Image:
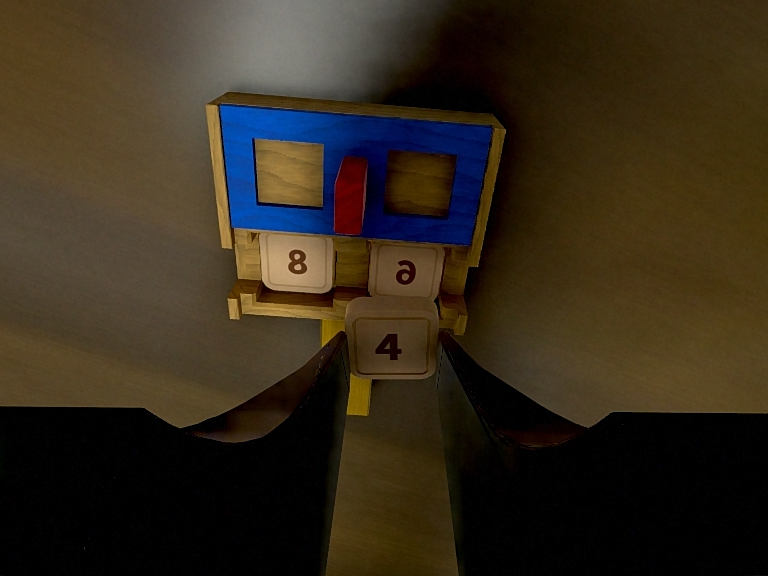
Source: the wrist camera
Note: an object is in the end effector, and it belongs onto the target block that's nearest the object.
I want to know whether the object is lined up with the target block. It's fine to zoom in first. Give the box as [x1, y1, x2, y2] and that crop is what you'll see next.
[290, 200, 510, 420]
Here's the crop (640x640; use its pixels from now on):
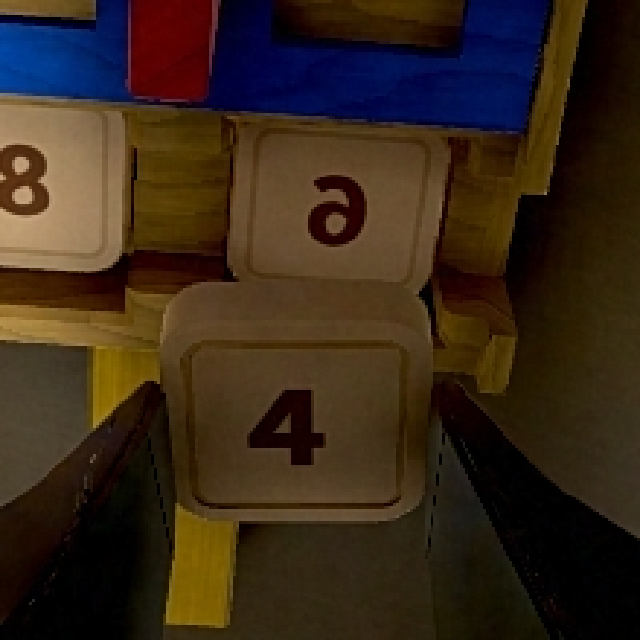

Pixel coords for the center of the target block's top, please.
(336, 210)

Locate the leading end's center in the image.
(296, 382)

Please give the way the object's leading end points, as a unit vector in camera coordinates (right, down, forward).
[0.02, -0.56, 0.83]

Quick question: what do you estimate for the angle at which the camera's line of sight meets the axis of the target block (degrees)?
30°

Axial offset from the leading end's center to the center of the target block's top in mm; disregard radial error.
37.5 mm

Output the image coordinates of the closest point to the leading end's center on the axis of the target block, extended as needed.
(344, 381)

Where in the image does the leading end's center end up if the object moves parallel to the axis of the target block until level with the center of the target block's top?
(297, 212)

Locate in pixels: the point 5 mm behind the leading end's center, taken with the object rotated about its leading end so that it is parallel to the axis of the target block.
(296, 411)

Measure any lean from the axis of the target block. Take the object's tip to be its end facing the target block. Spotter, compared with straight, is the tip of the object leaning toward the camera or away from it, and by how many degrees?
Toward the camera, 3°

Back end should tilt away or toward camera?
toward

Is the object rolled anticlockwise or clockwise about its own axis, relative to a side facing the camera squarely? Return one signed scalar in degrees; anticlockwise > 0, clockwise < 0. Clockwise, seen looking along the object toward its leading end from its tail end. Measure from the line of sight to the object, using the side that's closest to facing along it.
1

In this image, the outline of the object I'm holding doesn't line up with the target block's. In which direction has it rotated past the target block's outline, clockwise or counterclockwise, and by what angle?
Counterclockwise, 5°.

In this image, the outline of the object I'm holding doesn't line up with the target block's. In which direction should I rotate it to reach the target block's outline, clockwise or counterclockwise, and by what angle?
Clockwise, 5°.

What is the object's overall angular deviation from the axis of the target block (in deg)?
3°
